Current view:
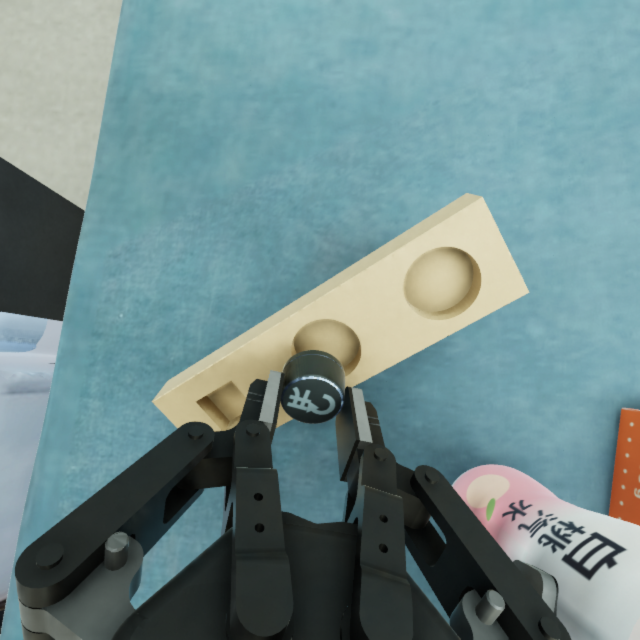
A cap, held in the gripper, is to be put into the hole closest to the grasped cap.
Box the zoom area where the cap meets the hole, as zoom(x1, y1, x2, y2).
zoom(230, 280, 400, 450)
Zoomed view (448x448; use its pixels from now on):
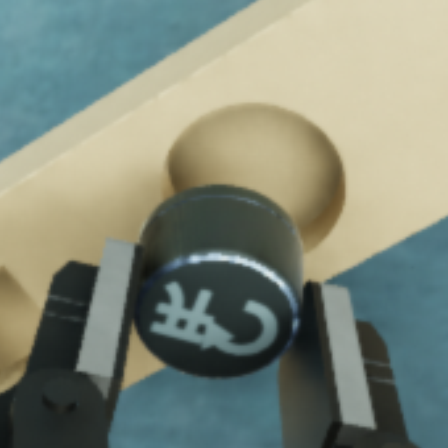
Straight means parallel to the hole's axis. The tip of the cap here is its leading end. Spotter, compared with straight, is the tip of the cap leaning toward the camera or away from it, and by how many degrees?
Toward the camera, 7.3°
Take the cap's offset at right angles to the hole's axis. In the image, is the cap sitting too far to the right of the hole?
No
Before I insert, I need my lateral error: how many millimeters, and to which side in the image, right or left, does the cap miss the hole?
5.2 mm, left
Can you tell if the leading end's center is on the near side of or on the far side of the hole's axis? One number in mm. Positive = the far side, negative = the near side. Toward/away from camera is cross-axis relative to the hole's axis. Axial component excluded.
+6.3
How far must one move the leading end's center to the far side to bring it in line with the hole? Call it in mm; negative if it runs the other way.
-6.3
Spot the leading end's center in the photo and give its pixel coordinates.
(220, 250)
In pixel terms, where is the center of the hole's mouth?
(253, 188)
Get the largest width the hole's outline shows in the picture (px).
185 px
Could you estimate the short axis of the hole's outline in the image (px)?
164 px
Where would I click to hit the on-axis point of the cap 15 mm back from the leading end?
(217, 305)
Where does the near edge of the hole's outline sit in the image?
(261, 103)
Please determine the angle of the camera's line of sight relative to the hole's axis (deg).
27.4°
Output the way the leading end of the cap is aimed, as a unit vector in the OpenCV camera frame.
[0.02, -0.50, 0.86]
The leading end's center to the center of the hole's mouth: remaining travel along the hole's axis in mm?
14.2 mm
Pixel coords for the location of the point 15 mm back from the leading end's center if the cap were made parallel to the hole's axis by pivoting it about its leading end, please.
(215, 296)
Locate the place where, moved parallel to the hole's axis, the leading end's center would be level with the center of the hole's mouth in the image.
(224, 213)
